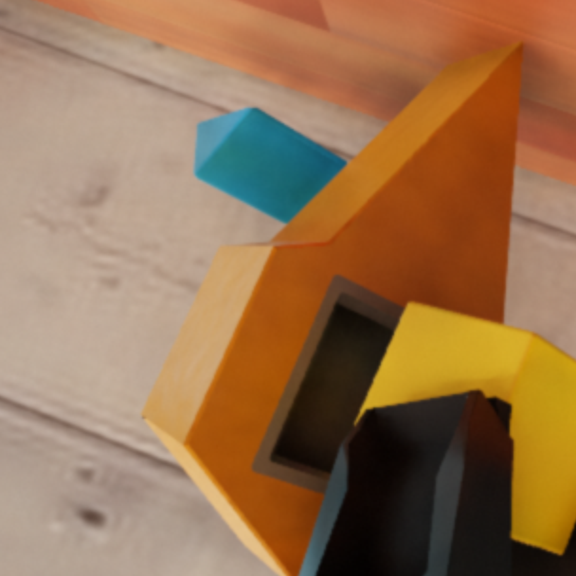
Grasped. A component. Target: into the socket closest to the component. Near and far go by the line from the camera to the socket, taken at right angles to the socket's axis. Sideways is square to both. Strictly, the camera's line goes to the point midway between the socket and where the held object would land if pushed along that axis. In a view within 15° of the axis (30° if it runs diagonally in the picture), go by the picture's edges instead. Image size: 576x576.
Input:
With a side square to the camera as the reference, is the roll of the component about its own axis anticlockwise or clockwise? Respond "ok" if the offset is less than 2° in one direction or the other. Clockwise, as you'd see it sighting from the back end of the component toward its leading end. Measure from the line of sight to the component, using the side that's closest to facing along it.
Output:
Clockwise

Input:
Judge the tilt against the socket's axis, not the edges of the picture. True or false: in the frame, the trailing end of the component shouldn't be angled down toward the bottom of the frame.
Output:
True

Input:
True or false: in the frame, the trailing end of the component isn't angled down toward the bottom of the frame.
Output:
False

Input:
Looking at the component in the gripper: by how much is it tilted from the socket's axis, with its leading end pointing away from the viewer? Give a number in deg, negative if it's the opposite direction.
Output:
-12

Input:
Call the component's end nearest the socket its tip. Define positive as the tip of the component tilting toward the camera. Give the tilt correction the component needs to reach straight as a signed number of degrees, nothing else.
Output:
-12
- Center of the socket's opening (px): (378, 403)
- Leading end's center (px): (427, 403)
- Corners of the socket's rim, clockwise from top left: (340, 290), (472, 355), (413, 509), (268, 460)
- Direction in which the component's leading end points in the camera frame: [-0.71, -0.13, 0.69]
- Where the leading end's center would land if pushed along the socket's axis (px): (381, 389)
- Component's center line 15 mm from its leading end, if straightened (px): (476, 418)
